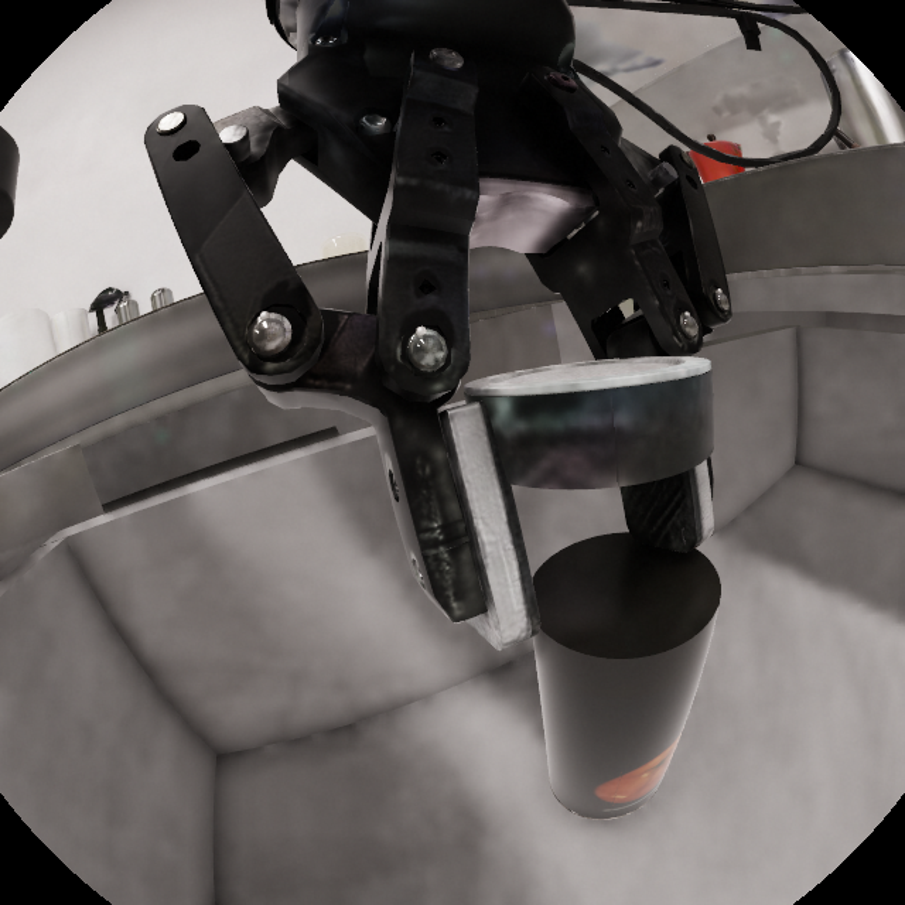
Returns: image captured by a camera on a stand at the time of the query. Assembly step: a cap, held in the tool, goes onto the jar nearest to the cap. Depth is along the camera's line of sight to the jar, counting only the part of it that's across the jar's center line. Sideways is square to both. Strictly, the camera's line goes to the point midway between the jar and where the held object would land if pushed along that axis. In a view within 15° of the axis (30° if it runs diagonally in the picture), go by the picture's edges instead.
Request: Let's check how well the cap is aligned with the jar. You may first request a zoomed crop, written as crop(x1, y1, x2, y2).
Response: crop(390, 220, 900, 730)
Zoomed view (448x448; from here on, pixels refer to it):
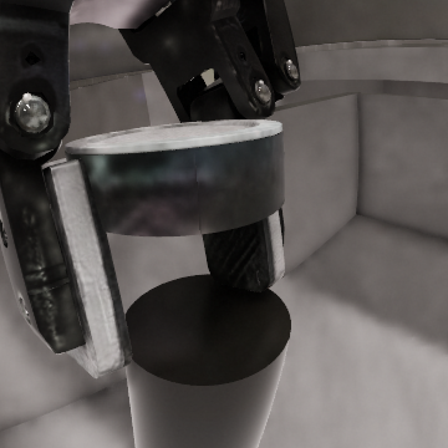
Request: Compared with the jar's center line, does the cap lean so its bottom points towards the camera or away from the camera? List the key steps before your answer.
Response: If it were straight, the cap would be seen about 71° from end-on
It's seen about 75° from end-on
Its rear end leans 75 - 71 = 4° away from the camera, so its bottom points towards the camera
Answer: Towards
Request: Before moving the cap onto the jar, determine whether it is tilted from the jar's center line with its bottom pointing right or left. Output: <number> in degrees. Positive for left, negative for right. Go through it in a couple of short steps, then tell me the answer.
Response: Bottom at (179, 197)
10 mm back along its center line: (174, 144)
If it were straight, that would be at (173, 145)
The difference has a component of 1.2 px right
At about 5.35 px/mm, that's 1.2 / 5.35 = 0.2 mm
Its rear end leans asin(0.2 / 10) = 1° that way, so its bottom points left
Answer: +1
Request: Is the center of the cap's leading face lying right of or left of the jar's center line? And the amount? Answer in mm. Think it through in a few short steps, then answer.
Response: Bottom at (179, 197), jar at (206, 319)
Gap along the axis ≈ 30.3 mm
Pushed straight on, it lands at (186, 323)
Its miss has a component of 19.7 px left
Scale that way ≈ 4.28 px/mm
Offset = 19.7 / 4.28 = 4.6 mm
Answer: Left, 4.6 mm
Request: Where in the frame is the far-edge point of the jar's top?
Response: (203, 273)
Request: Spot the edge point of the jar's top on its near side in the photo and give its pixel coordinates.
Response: (206, 386)
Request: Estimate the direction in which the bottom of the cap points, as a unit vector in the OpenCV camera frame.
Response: [0.17, 0.96, 0.23]
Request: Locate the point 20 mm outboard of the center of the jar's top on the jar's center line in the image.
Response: (205, 241)
